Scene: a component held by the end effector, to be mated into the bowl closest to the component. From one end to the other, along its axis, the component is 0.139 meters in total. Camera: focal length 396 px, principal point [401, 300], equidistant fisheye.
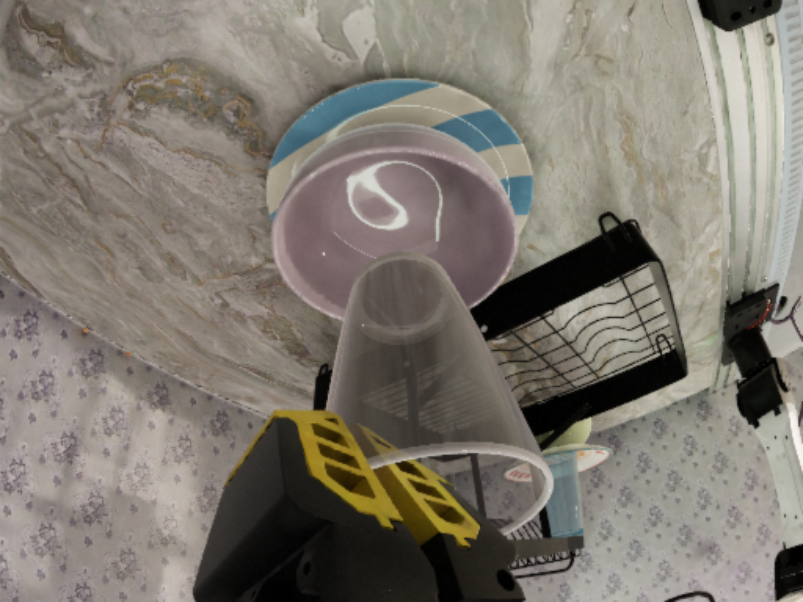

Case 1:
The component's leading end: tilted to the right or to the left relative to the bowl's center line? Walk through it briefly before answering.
Leading end at [401, 296]
50 mm back along its center line: [409, 351]
If it were straight, that would be at [404, 369]
The difference has a component of 5.6 px to the right
At about 1.96 px/mm, that's 5.6 / 1.96 = 2.9 mm
Its rear end leans asin(2.9 / 50) = 3° that way, so its leading end points to the left
Answer: left

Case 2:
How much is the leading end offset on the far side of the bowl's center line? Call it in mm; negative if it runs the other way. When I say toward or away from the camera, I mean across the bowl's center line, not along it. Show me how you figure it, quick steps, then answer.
Leading end at [401, 296], bowl at [395, 257]
Gap along the axis ≈ 22.2 mm
Pushed straight in, it lands at [400, 269]
Its miss has a component of 11.7 px further from the camera
Scale that way ≈ 1.12 px/mm
Offset = 11.7 / 1.12 = 10.4 mm
Answer: 10.4

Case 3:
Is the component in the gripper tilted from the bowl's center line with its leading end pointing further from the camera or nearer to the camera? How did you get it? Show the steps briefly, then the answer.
If it were straight, the component would be seen about 50° from end-on
It's seen about 33° from end-on
Its rear end leans 50 - 33 = 17° nearer to the camera, so its leading end points further from the camera
Answer: further

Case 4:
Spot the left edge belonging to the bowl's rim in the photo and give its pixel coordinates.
[279, 263]

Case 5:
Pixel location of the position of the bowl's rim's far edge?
[398, 326]

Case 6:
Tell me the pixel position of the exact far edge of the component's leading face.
[403, 335]

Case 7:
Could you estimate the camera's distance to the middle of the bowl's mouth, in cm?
24.4 cm

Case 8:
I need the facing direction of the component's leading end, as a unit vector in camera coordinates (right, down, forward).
[-0.08, -0.55, 0.83]
